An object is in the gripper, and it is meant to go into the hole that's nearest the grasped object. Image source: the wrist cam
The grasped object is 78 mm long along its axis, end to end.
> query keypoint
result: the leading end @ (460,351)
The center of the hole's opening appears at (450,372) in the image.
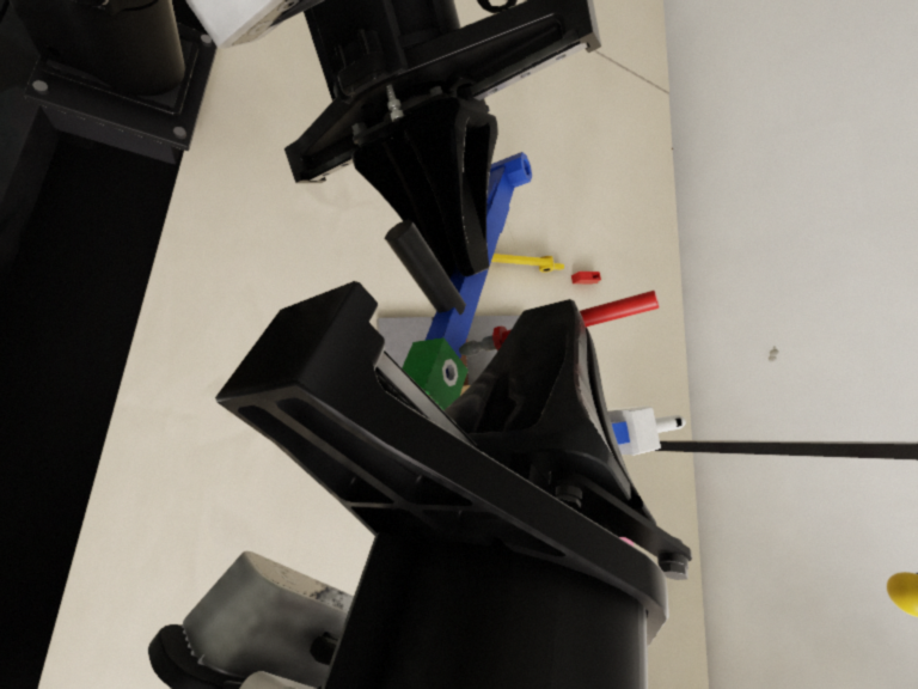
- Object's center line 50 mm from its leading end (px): (575,320)
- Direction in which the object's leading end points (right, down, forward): [-0.84, 0.23, 0.49]
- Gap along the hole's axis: 3 mm
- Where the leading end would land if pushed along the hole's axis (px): (454,351)
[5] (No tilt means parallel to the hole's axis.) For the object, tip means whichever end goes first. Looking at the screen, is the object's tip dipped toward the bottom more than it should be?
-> Yes
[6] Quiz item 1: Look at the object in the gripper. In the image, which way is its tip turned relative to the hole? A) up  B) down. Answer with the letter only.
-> B
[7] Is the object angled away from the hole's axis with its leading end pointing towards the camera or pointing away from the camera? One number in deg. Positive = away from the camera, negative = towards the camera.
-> -1
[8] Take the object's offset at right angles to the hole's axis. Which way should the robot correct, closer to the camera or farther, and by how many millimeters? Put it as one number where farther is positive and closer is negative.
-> -5 mm
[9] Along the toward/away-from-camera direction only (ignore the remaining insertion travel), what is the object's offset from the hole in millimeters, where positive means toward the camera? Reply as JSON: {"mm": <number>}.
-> {"mm": -5}
